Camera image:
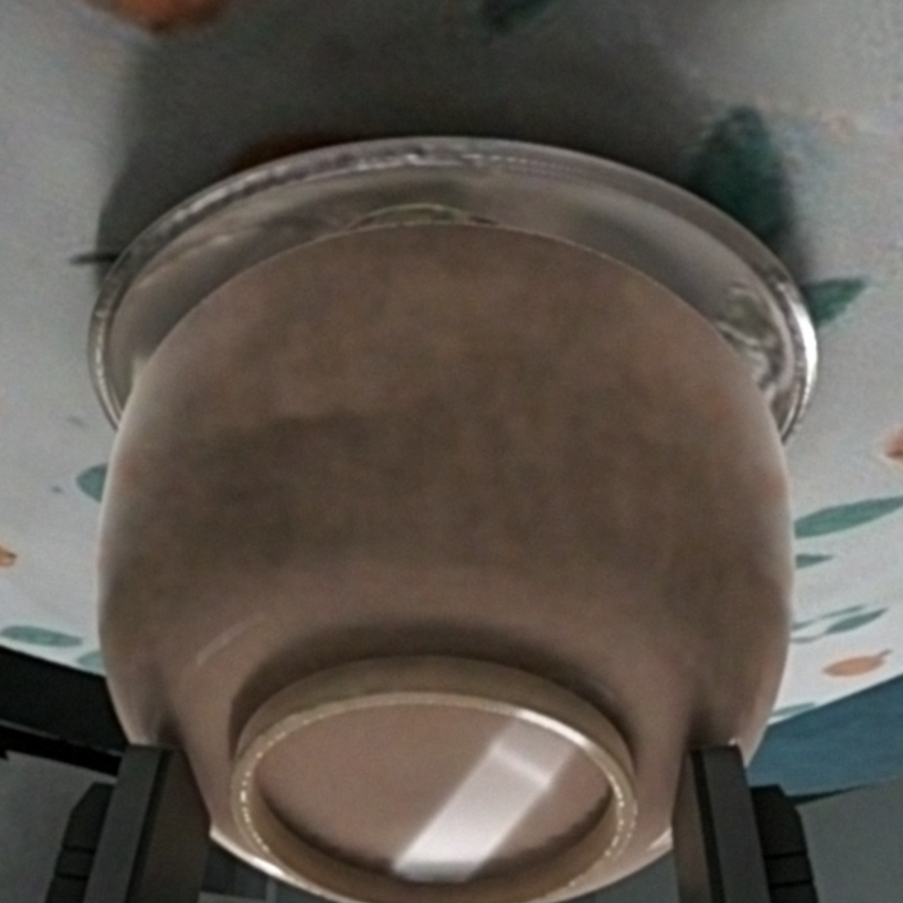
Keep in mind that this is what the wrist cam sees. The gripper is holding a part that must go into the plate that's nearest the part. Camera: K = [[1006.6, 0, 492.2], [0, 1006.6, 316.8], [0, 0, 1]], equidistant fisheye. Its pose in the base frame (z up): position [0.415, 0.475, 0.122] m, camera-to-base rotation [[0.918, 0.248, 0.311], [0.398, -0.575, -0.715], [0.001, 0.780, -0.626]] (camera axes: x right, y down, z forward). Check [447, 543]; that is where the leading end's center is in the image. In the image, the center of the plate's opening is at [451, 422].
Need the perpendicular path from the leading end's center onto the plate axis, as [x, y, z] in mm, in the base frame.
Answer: [2.3, -5.5, 0.0]

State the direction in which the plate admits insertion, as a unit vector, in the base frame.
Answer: [0.00, 0.00, -1.00]

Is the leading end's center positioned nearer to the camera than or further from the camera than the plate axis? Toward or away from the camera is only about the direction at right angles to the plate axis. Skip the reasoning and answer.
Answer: nearer

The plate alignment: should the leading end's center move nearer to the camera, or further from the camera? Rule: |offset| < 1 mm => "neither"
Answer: further

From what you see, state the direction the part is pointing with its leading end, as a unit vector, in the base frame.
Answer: [0.17, -0.39, -0.91]

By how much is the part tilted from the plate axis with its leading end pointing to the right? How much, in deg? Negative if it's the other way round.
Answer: 1

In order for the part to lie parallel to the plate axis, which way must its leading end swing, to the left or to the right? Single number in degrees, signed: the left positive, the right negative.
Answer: 1

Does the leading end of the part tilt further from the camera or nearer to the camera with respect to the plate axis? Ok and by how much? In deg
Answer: 25 deg further

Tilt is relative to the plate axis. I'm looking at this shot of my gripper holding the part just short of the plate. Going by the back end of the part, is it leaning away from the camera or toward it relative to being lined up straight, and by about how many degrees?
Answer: Toward the camera, 25°
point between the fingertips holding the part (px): [432, 793]
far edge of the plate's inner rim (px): [447, 566]
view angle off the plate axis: 57 deg
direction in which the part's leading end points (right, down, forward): [0.00, -0.44, 0.90]
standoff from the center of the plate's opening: 29.1 mm
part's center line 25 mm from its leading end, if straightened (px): [444, 679]
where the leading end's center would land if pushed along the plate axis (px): [450, 405]
